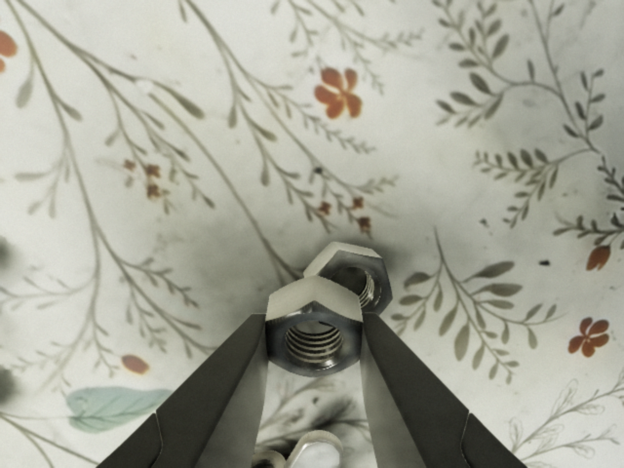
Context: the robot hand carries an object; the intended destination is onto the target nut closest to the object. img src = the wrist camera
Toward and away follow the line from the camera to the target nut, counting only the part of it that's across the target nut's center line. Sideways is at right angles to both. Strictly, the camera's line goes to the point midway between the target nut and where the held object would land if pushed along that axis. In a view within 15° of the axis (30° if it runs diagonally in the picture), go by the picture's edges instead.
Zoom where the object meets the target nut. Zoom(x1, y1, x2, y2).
zoom(160, 140, 460, 440)
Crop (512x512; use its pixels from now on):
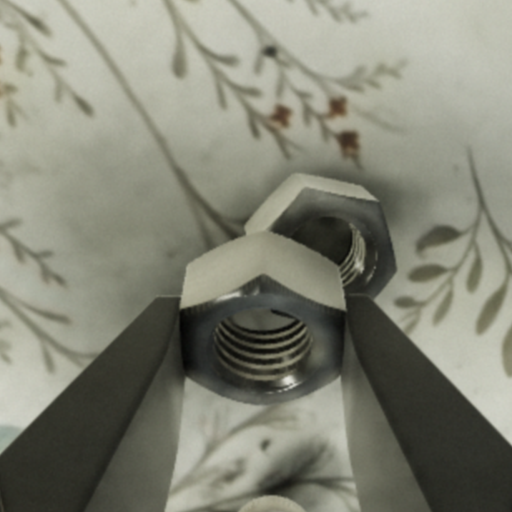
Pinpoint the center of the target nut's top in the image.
(327, 261)
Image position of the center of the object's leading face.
(262, 292)
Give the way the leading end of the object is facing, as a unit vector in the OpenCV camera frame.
[0.01, -0.49, 0.87]
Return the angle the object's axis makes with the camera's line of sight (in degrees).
43°
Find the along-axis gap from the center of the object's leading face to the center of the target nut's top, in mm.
4 mm
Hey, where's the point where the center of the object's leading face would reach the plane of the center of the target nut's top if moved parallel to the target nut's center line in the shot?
(259, 281)
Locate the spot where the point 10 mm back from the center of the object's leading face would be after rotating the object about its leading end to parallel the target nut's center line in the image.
(272, 323)
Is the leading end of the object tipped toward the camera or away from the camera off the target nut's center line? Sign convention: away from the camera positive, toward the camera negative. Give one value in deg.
-12
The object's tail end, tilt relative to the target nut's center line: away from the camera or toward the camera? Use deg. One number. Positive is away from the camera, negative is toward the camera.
12
